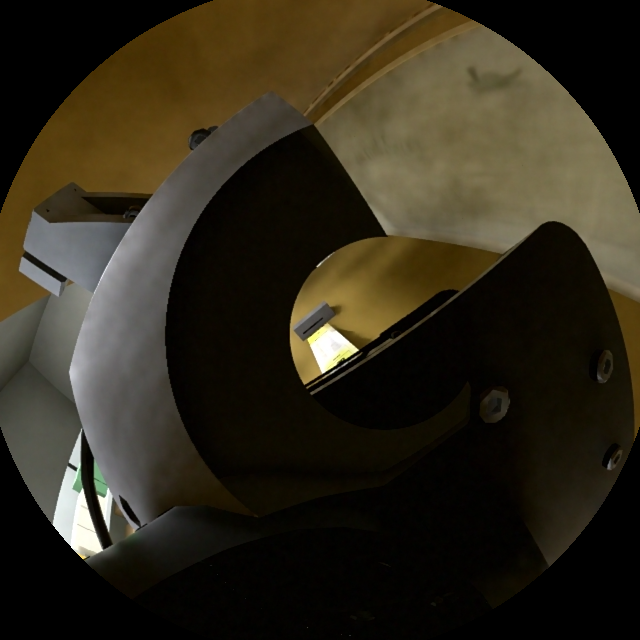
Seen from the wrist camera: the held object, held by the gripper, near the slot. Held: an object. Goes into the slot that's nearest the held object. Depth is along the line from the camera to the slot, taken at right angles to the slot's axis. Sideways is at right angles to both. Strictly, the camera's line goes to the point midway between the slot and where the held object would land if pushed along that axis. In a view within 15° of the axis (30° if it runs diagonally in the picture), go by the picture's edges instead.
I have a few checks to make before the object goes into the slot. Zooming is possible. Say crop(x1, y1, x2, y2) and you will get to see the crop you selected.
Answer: crop(270, 280, 370, 380)
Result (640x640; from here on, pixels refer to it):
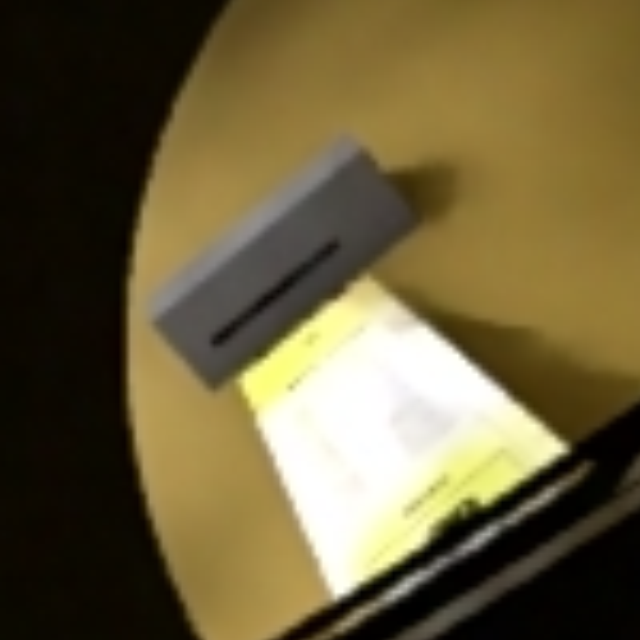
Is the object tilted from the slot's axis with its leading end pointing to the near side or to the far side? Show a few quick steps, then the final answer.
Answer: Leading end at x=304, y=329
50 mm back along its center line: x=339, y=377
If it were straight, that would be at x=337, y=400
The difference has a component of 20.3 px to the near side
At about 4.82 px/mm, that's 20.3 / 4.82 = 4.2 mm
Its rear end leans asin(4.2 / 50) = 5° that way, so its leading end points to the far side
So: far side
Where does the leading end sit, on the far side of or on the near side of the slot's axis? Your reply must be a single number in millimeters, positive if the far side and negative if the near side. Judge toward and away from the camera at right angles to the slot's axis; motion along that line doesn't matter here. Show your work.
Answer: Leading end at x=304, y=329, slot at x=275, y=293
Gap along the axis ≈ 13.0 mm
Pushed straight in, it lands at x=298, y=314
Its miss has a component of 28.3 px to the far side
Scale that way ≈ 4.09 px/mm
Offset = 28.3 / 4.09 = 6.9 mm
So: 6.9
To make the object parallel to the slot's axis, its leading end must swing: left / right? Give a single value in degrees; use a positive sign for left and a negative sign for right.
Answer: -3
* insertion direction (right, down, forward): [-0.14, -0.23, 0.96]
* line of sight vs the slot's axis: 16 degrees
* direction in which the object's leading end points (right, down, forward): [-0.14, -0.14, 0.98]
